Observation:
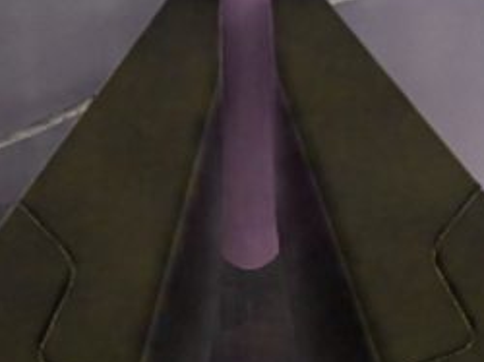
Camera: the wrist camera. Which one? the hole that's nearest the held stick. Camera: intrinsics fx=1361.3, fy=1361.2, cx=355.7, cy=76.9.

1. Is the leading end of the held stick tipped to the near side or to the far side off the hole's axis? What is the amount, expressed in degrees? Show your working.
If it were straight, the held stick would be seen about 59° from end-on
It's seen about 52° from end-on
Its back end leans 59 - 52 = 7° to the near side, so its leading end points to the far side
Answer: Far side, 7°
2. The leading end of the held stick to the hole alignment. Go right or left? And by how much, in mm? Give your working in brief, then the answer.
Leading end at (250, 256), hole at (209, 309)
Gap along the axis ≈ 4.4 mm
Pushed straight in, it lands at (251, 294)
Its miss has a component of 43.0 px right
Scale that way ≈ 10.25 px/mm
Offset = 43.0 / 10.25 = 4.2 mm
Answer: Left, 4.2 mm
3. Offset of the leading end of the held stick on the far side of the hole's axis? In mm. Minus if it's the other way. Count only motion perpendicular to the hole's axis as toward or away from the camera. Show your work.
Leading end at (250, 256), hole at (209, 309)
Gap along the axis ≈ 4.4 mm
Pushed straight in, it lands at (251, 294)
Its miss has a component of 12.4 px to the far side
Scale that way ≈ 5.65 px/mm
Offset = 12.4 / 5.65 = 2.2 mm
Answer: +2.2
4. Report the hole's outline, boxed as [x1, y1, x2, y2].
[165, 285, 252, 334]
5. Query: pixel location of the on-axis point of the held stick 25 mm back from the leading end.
(245, 31)
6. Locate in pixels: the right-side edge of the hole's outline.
(253, 306)
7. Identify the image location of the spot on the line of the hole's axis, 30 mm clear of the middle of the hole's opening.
(194, 21)
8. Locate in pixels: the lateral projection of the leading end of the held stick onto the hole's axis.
(207, 270)
